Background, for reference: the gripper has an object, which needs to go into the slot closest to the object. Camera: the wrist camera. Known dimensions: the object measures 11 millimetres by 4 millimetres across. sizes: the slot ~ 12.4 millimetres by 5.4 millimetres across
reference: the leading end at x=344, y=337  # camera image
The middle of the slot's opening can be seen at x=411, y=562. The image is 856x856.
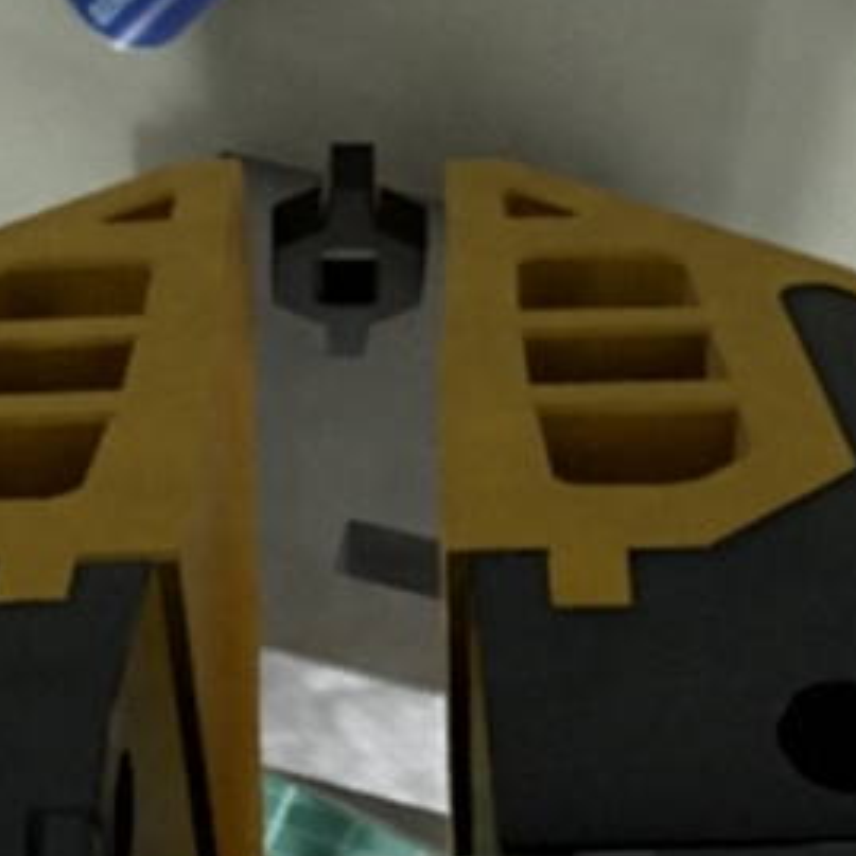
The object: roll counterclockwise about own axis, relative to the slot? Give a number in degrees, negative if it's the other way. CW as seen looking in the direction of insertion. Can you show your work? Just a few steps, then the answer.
Across its leading end, its midline runs from x=322, y=337 to x=366, y=337
Matched to the slot, that would run from x=323, y=331 to x=365, y=342
So it's rolled about 16° counterclockwise
Answer: +16

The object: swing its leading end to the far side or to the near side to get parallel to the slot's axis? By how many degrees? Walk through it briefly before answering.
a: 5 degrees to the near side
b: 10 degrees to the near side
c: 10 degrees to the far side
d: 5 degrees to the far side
Leading end at x=344, y=337
20 mm back along its center line: x=351, y=195
If it were straight, that would be at x=353, y=175
The difference has a component of 19.2 px to the near side
At about 11.55 px/mm, that's 19.2 / 11.55 = 1.7 mm
Its rear end leans asin(1.7 / 20) = 5° that way, so its leading end points to the far side
Answer: a

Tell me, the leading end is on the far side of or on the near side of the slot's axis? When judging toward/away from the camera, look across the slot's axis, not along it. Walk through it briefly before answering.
Leading end at x=344, y=337, slot at x=411, y=562
Gap along the axis ≈ 29.5 mm
Pushed straight in, it lands at x=333, y=533
Its miss has a component of 22.8 px to the far side
Scale that way ≈ 10.62 px/mm
Offset = 22.8 / 10.62 = 2.1 mm
Answer: Far side

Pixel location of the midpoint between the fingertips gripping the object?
x=347, y=240

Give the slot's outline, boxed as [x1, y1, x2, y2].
[331, 517, 490, 609]

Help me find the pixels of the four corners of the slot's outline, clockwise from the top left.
x=348, y=517, x=490, y=553, x=476, y=609, x=331, y=572
